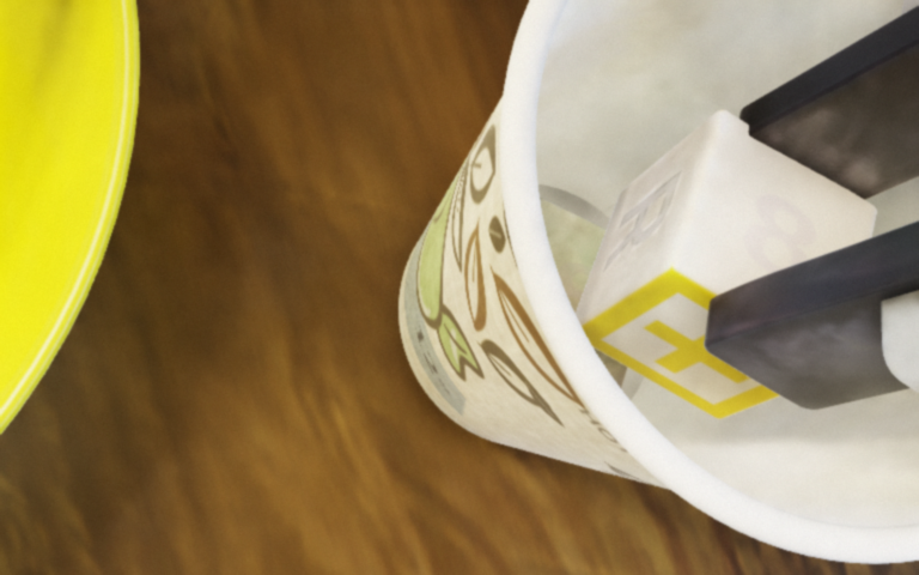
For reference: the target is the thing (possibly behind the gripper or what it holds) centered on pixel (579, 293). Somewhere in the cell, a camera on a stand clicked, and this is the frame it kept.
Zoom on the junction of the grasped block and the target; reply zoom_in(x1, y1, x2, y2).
zoom_in(340, 10, 880, 550)
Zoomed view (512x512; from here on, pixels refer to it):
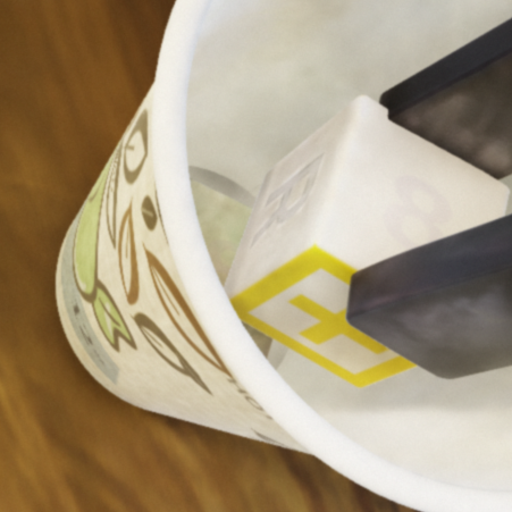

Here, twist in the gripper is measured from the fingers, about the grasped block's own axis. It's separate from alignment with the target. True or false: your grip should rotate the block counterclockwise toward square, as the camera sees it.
True

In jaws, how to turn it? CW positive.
-6.2°

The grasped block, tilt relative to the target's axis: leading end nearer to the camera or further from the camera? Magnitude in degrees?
Nearer, 9.4°

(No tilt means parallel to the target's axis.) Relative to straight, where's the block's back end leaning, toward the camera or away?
It's leaning away from the camera.

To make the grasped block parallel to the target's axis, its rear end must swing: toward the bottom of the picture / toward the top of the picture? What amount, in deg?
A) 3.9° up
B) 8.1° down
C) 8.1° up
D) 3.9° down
B

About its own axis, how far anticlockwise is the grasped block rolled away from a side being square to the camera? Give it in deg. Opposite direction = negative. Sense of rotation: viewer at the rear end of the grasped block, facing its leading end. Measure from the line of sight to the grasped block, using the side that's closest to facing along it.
34.1

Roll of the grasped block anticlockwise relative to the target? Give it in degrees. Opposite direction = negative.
-5.4

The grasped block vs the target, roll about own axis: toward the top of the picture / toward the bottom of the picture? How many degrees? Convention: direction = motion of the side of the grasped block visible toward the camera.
Up, 5.4°
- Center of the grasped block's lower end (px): (311, 278)
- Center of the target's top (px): (226, 268)
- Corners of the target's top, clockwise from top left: (186, 173), (310, 233), (267, 364), (137, 306)
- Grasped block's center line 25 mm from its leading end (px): (404, 223)
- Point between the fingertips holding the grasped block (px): (405, 233)
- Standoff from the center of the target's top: 32.1 mm
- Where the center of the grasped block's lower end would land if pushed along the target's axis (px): (234, 302)
